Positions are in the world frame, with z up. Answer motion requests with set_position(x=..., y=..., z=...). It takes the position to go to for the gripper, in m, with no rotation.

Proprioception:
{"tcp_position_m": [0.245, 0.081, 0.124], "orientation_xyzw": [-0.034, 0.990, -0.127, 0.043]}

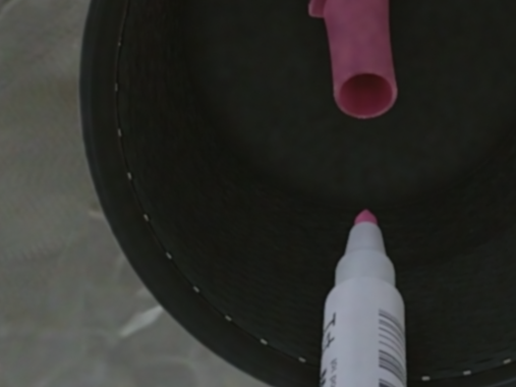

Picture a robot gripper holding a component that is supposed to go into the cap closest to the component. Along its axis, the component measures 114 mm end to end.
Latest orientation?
[-0.034, 0.990, -0.127, 0.043]
